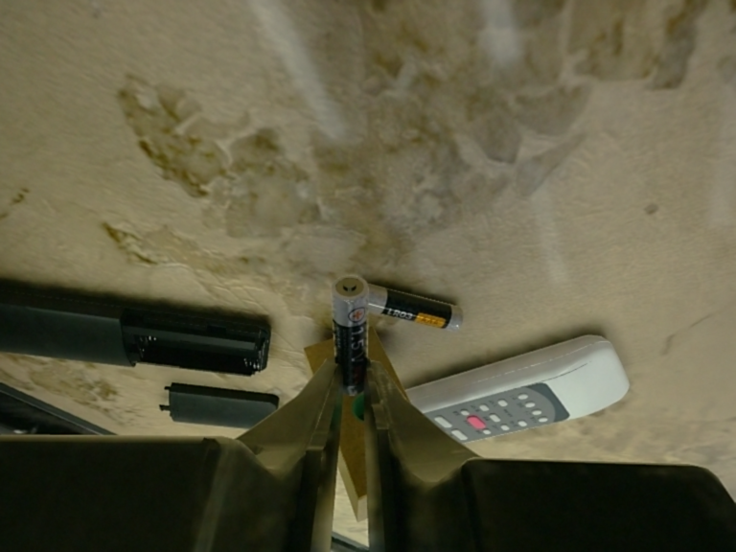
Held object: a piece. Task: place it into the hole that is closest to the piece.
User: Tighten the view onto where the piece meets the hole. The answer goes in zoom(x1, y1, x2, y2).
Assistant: zoom(290, 300, 460, 470)
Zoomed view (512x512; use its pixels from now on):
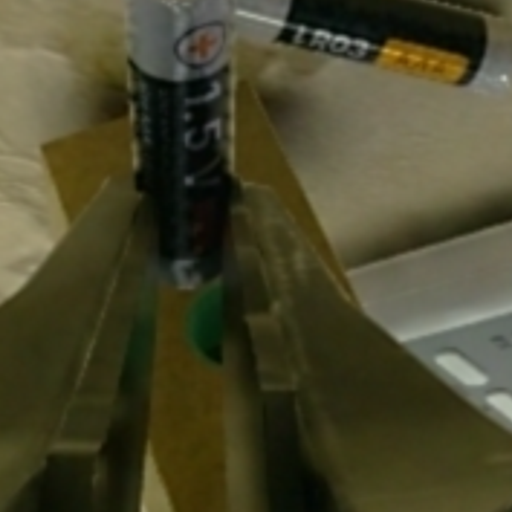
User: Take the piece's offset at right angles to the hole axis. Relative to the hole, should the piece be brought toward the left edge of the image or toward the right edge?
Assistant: It should be brought toward the right edge.
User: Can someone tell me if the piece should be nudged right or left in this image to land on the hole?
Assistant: It should be nudged right.
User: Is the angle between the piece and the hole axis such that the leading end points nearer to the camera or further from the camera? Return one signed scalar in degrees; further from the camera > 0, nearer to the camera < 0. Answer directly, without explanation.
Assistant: -8
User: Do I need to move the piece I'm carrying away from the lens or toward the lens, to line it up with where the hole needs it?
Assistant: I need to move it away from the lens.
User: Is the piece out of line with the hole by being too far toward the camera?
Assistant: Yes
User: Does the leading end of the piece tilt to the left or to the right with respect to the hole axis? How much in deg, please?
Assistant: 1° right
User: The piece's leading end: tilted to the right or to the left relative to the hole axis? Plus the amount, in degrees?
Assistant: 1° right
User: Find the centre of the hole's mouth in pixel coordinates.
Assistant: (234,324)
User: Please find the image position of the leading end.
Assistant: (185,250)
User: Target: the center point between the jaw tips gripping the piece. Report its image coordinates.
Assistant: (185,171)
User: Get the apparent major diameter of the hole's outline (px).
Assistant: 88
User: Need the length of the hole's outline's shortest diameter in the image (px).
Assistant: 82
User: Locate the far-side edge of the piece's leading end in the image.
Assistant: (187,212)
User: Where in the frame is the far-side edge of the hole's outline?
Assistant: (235,283)
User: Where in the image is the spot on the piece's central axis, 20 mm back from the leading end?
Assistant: (182,130)
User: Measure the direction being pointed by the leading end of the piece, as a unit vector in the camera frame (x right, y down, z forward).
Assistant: [-0.01, 0.76, 0.65]
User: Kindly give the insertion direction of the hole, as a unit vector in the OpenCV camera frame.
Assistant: [-0.03, 0.67, 0.74]
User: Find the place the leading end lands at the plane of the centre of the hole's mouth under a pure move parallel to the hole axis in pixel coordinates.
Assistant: (185,341)
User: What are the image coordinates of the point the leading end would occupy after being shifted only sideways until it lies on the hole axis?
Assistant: (240,232)
